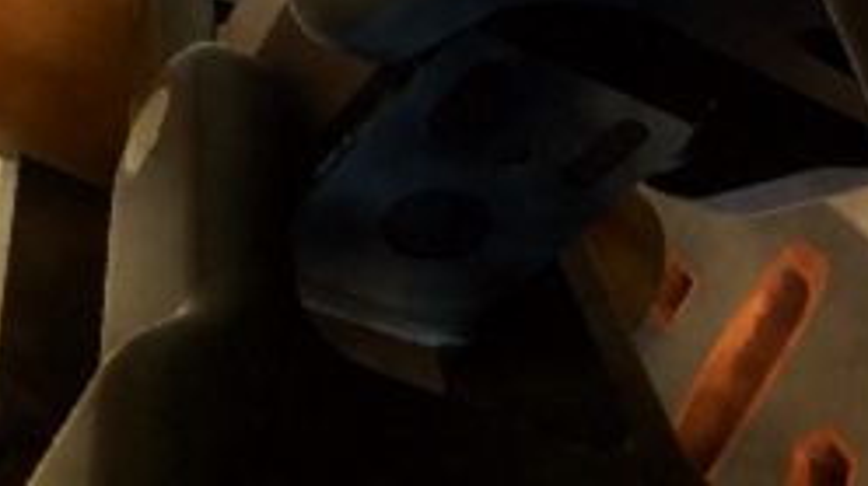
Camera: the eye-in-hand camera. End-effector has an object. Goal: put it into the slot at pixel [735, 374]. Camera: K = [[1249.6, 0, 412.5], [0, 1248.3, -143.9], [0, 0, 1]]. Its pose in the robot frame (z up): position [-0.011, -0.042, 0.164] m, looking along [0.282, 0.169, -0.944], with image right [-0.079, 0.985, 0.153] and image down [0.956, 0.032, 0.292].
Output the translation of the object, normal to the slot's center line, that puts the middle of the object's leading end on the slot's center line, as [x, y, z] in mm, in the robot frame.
[-1.0, 0.5, 7.1]
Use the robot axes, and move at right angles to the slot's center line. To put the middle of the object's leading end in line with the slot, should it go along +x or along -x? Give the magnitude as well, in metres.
0.001 m -x
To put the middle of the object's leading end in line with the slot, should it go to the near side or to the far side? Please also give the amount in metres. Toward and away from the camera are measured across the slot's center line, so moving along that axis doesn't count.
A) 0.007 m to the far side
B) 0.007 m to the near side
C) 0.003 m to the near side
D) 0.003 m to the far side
B
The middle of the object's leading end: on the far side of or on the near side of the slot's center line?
Far side
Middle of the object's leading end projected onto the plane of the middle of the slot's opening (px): (702, 336)
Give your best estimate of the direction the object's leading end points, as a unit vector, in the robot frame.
[0.45, 0.89, 0.01]
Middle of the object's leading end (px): (631, 304)
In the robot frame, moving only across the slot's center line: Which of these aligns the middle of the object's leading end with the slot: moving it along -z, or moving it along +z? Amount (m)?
0.007 m +z
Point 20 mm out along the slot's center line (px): (571, 302)
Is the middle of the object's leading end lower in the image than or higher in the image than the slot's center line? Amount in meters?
0.002 m higher
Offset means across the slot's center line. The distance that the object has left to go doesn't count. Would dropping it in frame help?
Yes
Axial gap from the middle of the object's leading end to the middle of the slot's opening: 0.009 m
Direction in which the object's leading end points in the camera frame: [0.84, 0.46, 0.27]
